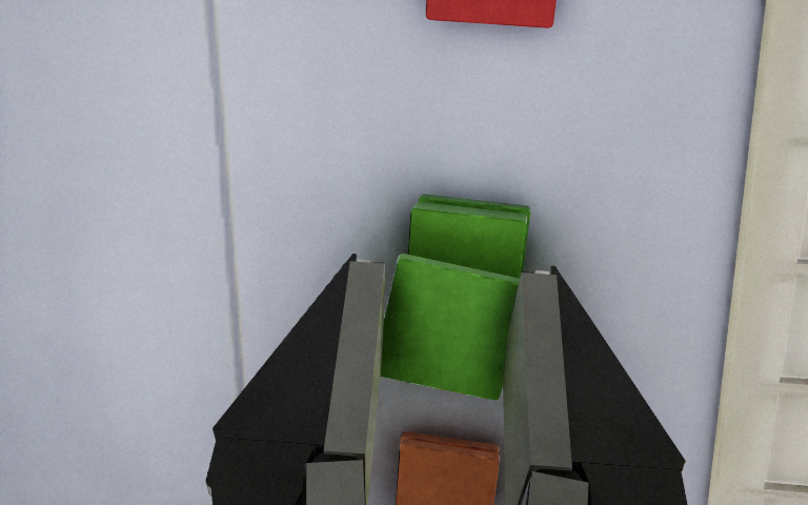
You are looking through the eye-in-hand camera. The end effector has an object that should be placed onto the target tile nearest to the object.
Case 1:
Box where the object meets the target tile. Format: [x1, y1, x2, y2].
[280, 90, 580, 390]
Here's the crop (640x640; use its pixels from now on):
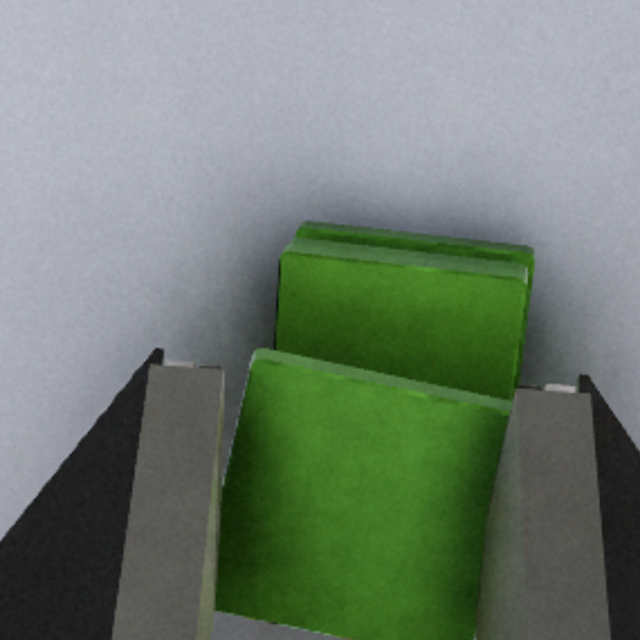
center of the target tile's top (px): (391, 379)
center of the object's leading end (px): (363, 501)
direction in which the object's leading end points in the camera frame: [0.04, -0.38, 0.92]
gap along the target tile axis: 28.2 mm
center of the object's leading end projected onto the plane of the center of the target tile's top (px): (395, 382)
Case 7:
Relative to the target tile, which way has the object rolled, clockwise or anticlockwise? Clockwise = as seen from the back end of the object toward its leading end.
clockwise
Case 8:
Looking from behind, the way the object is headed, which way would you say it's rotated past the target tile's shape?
Clockwise.
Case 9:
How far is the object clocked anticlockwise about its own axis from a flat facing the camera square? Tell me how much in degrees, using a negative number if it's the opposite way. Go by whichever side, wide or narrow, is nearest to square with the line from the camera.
-15
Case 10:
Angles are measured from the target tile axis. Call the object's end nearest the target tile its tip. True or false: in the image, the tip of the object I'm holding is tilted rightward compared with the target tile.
False
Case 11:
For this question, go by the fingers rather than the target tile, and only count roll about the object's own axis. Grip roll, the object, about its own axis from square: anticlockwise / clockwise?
clockwise
